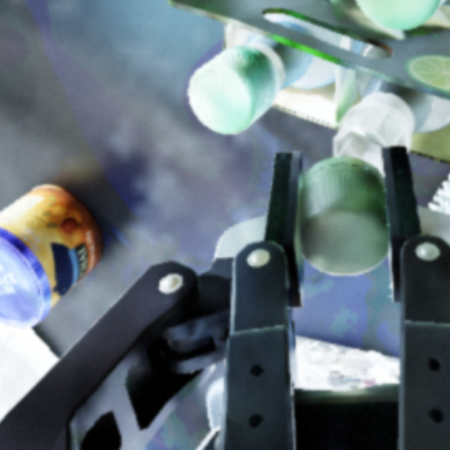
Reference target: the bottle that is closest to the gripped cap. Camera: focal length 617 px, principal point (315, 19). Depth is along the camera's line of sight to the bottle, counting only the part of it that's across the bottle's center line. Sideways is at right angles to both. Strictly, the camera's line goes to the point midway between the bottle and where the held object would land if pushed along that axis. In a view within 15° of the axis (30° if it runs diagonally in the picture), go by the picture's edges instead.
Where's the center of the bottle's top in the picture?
(362, 155)
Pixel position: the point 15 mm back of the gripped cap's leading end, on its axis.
(344, 229)
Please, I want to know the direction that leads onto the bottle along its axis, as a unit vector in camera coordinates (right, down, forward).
[0.38, -0.29, 0.88]
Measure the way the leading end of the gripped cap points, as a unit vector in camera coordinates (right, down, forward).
[0.03, -0.44, 0.90]
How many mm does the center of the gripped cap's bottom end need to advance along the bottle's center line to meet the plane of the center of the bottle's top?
16 mm
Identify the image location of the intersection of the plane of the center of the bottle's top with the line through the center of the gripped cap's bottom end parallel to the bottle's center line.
(360, 162)
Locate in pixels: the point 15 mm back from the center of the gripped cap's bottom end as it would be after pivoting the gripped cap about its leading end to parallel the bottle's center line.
(324, 220)
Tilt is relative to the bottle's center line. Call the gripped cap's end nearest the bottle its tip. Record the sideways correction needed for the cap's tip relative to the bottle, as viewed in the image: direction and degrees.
Right, 21.8°
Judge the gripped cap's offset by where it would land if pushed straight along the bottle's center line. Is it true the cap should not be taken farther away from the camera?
Yes
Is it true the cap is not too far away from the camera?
No
